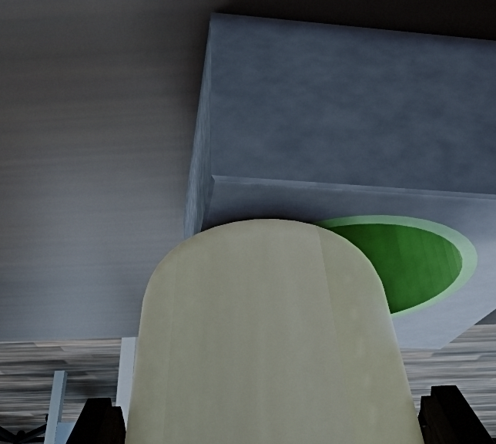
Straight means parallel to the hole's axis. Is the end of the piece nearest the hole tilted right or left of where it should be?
left
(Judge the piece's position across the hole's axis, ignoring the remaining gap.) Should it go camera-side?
No.
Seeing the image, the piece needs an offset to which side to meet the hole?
The right
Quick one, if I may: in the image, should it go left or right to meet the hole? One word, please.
right
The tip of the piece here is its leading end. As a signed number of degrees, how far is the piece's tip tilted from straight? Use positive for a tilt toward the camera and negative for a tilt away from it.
-13.5°
